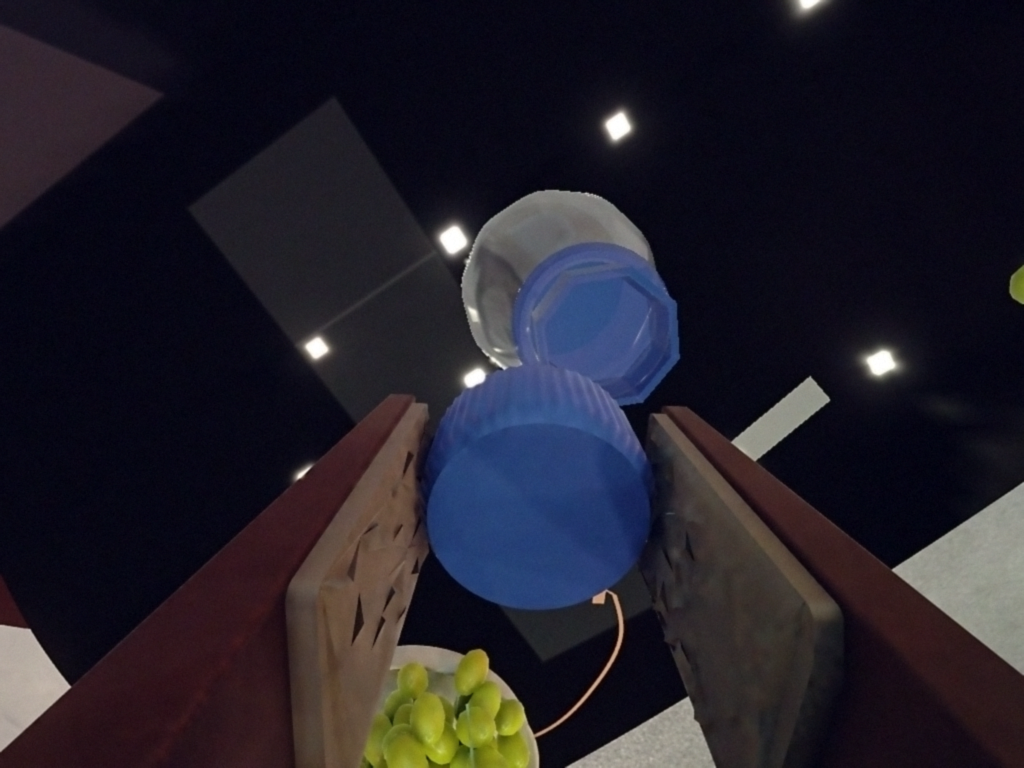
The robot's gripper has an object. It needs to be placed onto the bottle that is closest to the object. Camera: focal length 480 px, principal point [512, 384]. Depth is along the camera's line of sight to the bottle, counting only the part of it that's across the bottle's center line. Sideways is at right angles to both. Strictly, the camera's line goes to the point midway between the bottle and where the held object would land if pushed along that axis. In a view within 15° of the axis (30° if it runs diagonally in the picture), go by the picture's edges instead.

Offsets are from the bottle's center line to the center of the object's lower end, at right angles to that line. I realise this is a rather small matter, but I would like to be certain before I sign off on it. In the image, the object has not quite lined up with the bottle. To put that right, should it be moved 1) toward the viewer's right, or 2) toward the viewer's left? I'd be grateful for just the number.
1
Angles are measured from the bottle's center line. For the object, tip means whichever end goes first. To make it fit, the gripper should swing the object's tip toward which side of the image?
Left
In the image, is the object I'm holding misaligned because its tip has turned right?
Yes
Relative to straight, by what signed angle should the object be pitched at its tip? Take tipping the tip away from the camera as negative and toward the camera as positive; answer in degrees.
-3°
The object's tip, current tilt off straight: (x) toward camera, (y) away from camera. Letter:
x
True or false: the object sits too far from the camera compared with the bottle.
True
